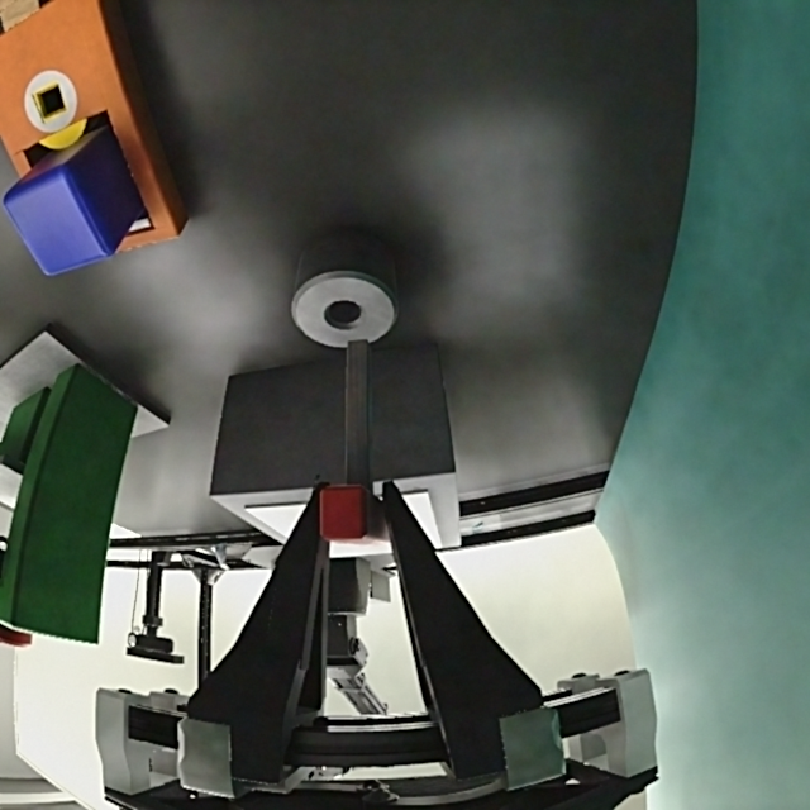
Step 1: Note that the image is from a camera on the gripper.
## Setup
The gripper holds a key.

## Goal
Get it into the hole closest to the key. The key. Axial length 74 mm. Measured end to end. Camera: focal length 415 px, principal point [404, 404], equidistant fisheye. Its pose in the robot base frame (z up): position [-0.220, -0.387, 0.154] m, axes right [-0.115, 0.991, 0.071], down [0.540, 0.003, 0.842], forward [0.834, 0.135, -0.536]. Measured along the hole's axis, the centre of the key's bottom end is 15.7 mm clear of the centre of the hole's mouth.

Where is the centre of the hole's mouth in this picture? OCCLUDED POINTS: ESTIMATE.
[344, 315]

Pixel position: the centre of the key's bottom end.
[359, 344]

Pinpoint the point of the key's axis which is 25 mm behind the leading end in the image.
[359, 404]

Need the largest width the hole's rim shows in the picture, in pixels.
40 px

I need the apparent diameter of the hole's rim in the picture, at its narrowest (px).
28 px

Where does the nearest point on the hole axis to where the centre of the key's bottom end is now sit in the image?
[343, 344]

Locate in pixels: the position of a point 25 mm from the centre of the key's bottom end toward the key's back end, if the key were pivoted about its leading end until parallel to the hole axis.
[359, 398]

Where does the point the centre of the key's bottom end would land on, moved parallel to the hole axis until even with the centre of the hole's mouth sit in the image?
[359, 315]

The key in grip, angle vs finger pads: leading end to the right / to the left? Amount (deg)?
right, 1°

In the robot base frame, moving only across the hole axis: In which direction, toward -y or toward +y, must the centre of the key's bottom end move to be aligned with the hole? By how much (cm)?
-y, 0.60 cm

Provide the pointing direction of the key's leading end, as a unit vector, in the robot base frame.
[-0.20, 0.00, -0.98]

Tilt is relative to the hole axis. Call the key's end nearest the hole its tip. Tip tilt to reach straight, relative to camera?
11° away from the camera.

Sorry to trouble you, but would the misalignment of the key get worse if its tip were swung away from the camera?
No

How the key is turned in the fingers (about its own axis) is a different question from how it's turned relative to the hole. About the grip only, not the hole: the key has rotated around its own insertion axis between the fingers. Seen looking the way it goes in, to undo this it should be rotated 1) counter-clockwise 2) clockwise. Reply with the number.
2

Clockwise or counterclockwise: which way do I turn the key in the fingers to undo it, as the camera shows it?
clockwise

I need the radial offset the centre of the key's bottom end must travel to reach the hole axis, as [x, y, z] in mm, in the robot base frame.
[0.2, -6.0, 0.0]

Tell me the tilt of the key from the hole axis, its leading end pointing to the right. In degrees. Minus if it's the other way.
0
